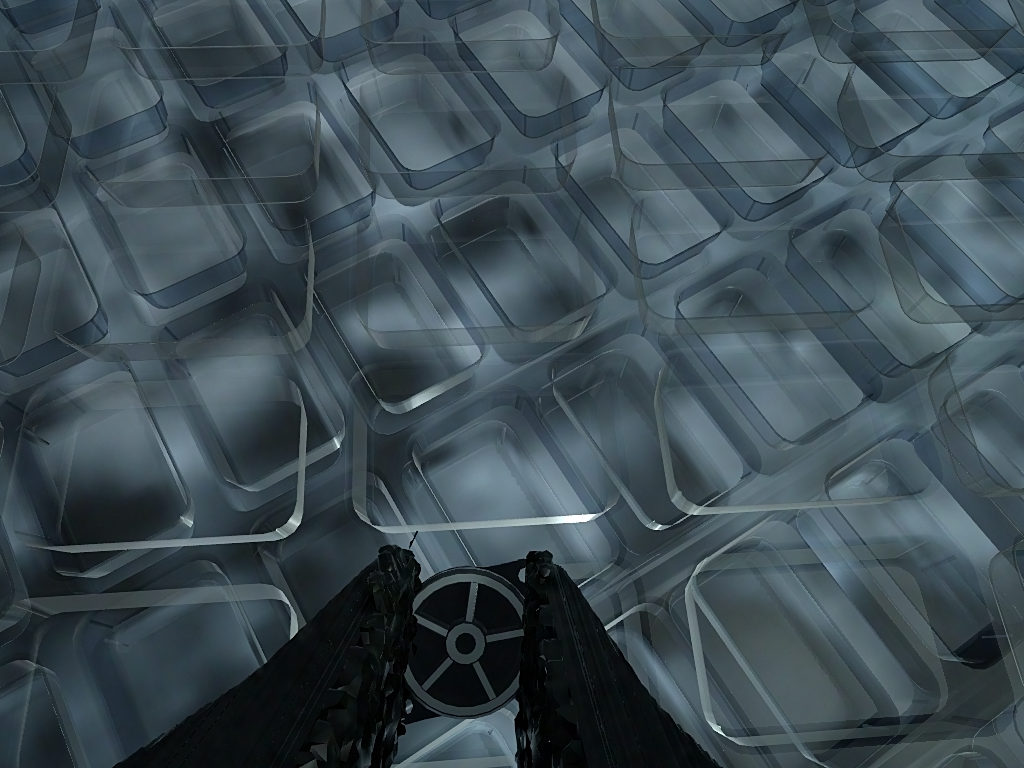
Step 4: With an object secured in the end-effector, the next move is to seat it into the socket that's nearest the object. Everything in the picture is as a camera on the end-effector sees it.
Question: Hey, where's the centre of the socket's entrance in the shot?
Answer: (498, 661)
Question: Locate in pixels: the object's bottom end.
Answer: (467, 637)
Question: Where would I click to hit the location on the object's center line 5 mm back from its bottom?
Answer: (466, 641)
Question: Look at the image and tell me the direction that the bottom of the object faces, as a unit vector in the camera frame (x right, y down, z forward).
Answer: [-0.03, 0.21, 0.98]
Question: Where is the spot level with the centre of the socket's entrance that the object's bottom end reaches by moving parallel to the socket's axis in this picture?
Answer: (467, 639)
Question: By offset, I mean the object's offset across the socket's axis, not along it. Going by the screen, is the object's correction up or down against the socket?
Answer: The correction is down on the screen.
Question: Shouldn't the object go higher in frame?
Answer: No
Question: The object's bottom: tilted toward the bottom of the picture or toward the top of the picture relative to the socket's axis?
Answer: Up
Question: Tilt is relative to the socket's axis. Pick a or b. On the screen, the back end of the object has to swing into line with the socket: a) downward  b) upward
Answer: b
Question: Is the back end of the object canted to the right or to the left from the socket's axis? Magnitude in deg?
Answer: Left, 1°
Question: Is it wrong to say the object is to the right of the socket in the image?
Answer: Yes
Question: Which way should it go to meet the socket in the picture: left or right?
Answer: Right
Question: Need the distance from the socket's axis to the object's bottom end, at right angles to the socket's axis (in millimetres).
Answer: 5.3 mm
